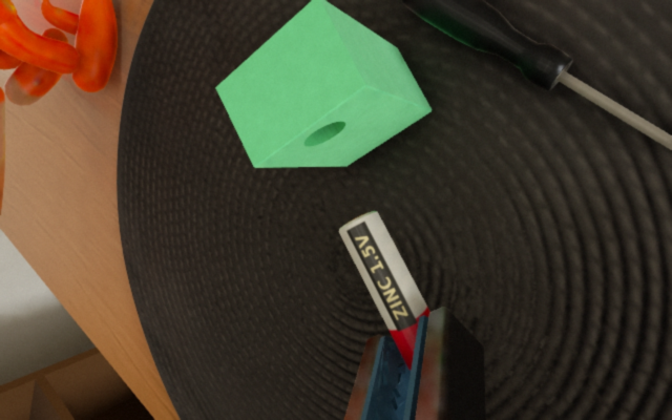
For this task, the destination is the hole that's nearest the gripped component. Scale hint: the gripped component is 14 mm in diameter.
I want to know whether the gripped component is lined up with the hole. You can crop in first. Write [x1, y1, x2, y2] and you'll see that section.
[250, 70, 560, 380]
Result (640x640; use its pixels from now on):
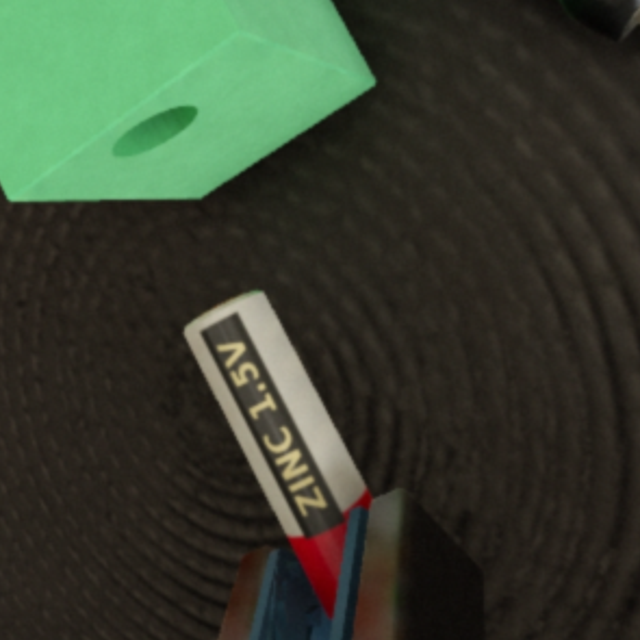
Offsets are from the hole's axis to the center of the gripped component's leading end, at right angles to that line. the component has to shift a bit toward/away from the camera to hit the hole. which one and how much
toward, 6 mm
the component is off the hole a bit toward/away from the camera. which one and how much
away, 6 mm
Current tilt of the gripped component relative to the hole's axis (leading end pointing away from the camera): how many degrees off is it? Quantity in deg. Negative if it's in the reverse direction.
0
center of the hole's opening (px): (154, 132)
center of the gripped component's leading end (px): (220, 307)
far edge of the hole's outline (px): (160, 144)
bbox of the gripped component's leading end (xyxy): [180, 285, 260, 327]
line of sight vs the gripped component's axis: 84°
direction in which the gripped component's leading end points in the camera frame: [-0.45, -0.88, 0.14]
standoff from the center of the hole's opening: 28 mm
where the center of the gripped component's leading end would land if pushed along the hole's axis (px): (141, 152)
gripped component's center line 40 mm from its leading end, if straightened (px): (340, 543)
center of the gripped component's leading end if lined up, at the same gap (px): (238, 293)
